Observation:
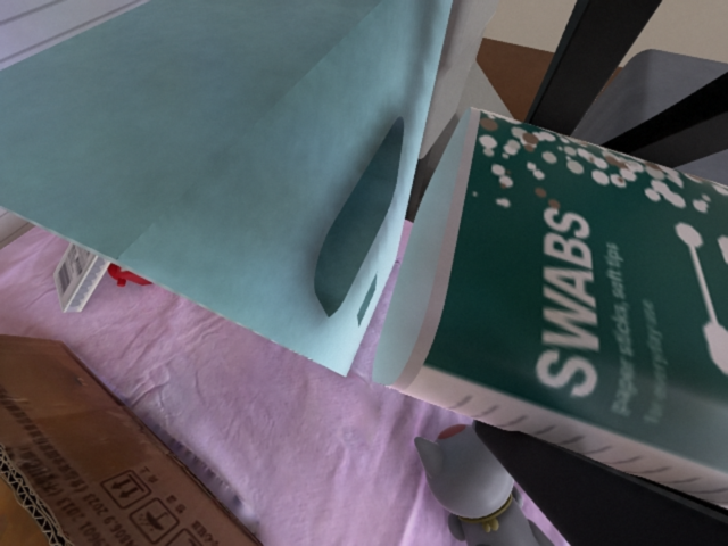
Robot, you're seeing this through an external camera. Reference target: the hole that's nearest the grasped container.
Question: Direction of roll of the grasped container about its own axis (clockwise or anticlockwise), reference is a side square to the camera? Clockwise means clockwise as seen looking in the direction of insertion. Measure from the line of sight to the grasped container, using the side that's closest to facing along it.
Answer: clockwise
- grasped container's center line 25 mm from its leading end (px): [516, 280]
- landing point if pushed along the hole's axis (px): [348, 223]

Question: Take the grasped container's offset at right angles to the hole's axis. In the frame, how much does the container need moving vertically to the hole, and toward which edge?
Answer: 2.8 mm, toward the top edge
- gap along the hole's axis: 18.2 mm
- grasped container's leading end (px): [416, 247]

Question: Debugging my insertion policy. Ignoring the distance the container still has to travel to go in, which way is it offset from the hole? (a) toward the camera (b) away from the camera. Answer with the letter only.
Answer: a
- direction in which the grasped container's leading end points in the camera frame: [-0.94, -0.33, 0.03]

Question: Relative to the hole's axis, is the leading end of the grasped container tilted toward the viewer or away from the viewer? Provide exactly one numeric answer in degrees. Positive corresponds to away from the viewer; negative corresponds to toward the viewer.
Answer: -9
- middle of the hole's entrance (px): [367, 220]
